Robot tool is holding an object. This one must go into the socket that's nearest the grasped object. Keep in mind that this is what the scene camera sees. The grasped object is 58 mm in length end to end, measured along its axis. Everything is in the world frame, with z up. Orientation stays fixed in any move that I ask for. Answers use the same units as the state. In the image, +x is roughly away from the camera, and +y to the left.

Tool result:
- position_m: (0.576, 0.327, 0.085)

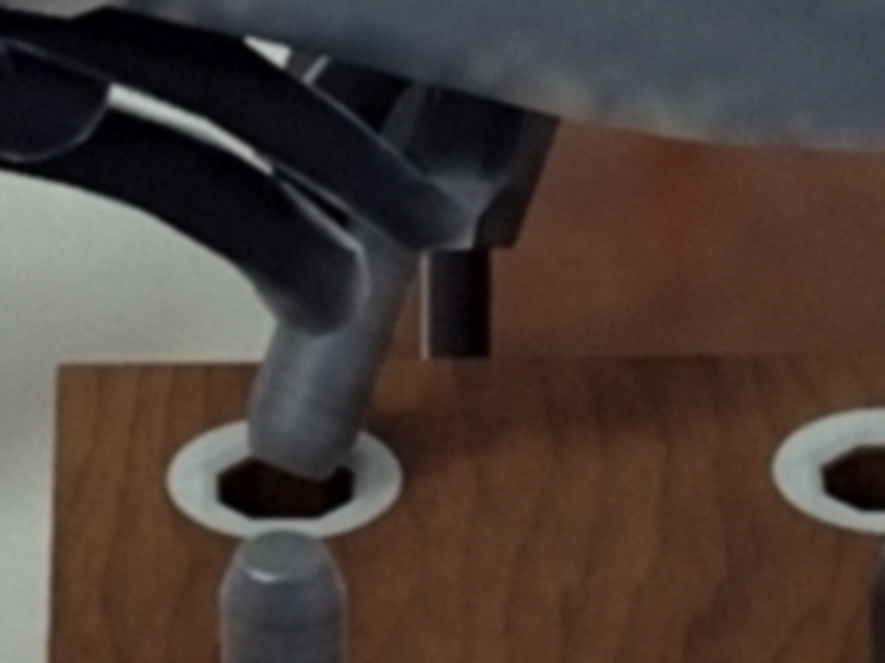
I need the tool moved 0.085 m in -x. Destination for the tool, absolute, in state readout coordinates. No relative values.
(0.491, 0.327, 0.085)

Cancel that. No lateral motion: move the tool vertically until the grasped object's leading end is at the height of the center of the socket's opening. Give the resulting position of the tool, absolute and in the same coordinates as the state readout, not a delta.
(0.576, 0.327, 0.083)
